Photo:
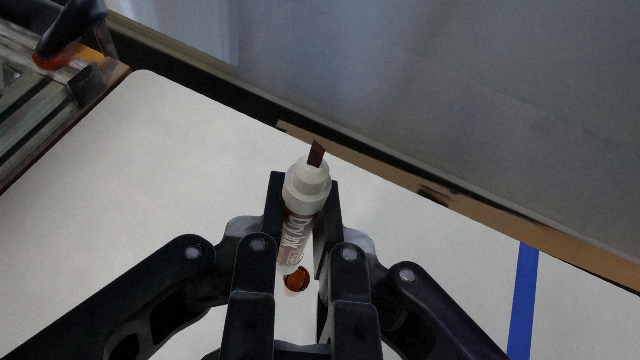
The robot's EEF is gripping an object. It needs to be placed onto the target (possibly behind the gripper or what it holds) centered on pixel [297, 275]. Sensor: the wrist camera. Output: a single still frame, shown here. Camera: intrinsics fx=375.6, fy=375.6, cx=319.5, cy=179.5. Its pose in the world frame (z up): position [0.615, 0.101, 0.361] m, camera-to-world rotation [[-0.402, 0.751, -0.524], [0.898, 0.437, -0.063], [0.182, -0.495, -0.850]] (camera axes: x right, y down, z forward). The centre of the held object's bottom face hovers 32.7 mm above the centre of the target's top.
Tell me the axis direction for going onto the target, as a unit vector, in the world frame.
[0.00, 0.00, -1.00]
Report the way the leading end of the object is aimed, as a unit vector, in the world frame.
[-0.01, 0.00, -1.00]
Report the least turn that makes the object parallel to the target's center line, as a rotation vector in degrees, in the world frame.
[0, -1, 0]
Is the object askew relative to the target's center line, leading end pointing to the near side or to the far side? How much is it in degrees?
far side, 1°
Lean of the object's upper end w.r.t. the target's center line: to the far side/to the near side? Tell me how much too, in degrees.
near side, 1°
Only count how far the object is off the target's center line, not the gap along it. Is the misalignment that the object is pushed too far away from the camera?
No
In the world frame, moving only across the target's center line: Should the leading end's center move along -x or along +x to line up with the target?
-x
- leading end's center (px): (284, 259)
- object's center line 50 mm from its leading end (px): (294, 225)
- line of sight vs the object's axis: 18°
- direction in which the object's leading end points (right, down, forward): [-0.18, 0.49, 0.86]
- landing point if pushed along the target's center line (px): (279, 275)
